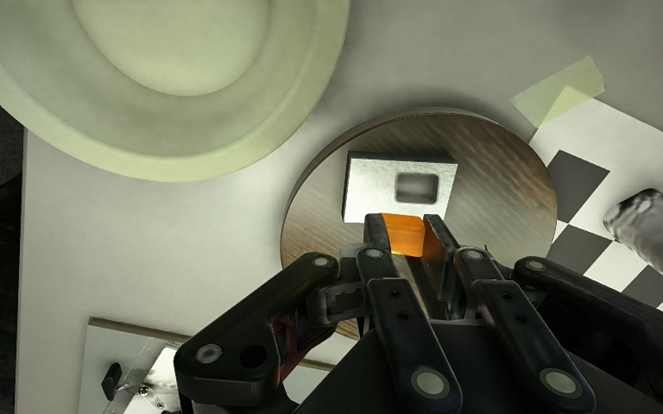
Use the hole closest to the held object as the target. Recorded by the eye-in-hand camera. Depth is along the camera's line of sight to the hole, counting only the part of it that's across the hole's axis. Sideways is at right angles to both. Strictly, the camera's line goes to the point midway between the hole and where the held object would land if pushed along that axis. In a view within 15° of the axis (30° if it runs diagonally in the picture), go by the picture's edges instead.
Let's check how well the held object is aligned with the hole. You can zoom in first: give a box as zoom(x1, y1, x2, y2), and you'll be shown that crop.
zoom(270, 80, 470, 280)
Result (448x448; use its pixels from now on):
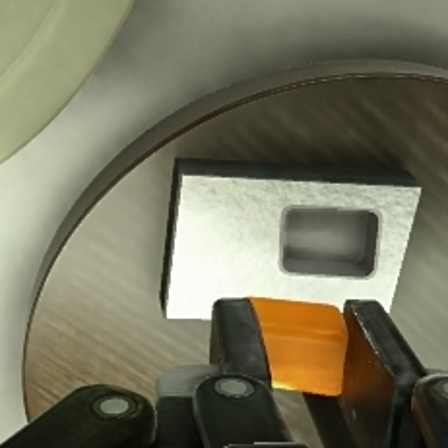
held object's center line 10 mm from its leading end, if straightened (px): [299, 355]
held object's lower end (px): [288, 328]
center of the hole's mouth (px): [330, 243]
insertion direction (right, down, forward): [-0.07, -0.48, 0.87]
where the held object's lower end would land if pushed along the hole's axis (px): [262, 267]
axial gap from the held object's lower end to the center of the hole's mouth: 27.6 mm
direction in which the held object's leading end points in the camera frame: [0.09, -0.52, 0.85]
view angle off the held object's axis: 34°

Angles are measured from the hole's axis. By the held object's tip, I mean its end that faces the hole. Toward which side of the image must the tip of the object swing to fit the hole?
Left

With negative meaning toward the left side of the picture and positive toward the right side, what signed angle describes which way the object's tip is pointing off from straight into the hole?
+9°
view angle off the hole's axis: 31°
